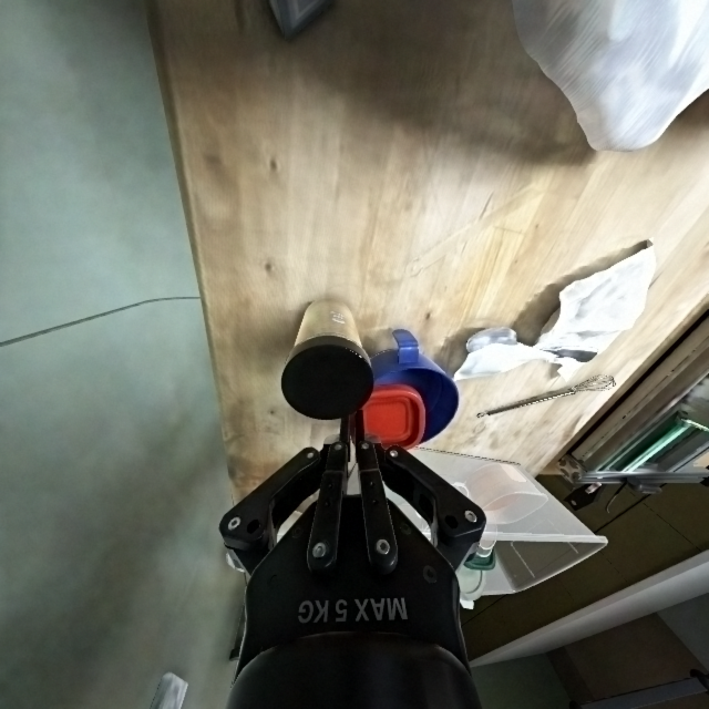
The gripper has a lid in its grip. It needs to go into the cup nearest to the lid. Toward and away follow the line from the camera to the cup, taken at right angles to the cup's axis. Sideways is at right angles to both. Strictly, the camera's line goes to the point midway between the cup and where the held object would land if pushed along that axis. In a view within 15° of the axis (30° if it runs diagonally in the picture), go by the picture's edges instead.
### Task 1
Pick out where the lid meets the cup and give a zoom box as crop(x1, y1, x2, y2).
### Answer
crop(240, 240, 520, 520)
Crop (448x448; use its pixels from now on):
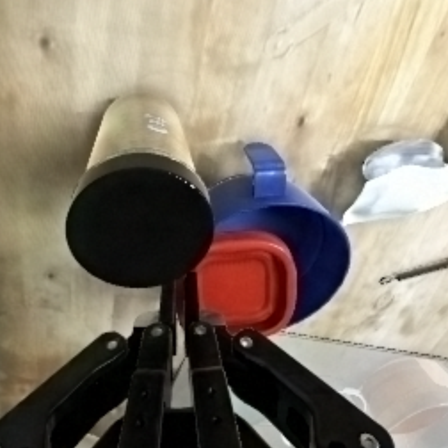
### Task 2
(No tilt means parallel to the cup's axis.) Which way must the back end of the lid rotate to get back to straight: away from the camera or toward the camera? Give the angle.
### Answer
Away from the camera, 10.3°
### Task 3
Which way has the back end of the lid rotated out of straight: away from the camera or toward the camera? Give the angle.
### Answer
Toward the camera, 10.3°
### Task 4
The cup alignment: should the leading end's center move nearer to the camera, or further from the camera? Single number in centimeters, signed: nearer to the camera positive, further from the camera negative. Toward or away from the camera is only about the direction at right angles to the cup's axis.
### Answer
-1.2
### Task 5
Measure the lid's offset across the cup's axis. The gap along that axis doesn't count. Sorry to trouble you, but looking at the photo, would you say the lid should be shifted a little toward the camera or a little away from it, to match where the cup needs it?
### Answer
away
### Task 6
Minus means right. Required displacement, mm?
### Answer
-21 mm
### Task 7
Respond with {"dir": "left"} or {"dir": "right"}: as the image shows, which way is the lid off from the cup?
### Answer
{"dir": "left"}
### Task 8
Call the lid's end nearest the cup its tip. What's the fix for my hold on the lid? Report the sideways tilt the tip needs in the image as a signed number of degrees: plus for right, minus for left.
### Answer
-1.9°
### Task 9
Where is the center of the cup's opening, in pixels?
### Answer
(265, 277)
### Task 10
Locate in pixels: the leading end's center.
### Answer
(230, 286)
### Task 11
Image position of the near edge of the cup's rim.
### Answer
(243, 213)
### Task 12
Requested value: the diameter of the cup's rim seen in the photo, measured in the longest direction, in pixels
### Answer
172
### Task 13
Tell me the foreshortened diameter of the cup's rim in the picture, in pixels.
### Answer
120
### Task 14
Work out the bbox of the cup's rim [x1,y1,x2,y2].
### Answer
[181, 206, 347, 334]
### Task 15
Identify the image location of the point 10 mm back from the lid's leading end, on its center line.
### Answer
(233, 297)
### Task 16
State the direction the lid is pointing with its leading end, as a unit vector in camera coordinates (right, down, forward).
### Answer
[-0.02, -0.34, 0.94]
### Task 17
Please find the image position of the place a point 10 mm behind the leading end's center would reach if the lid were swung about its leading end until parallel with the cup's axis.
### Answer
(234, 299)
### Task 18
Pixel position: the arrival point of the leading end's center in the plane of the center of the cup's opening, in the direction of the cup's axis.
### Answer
(226, 275)
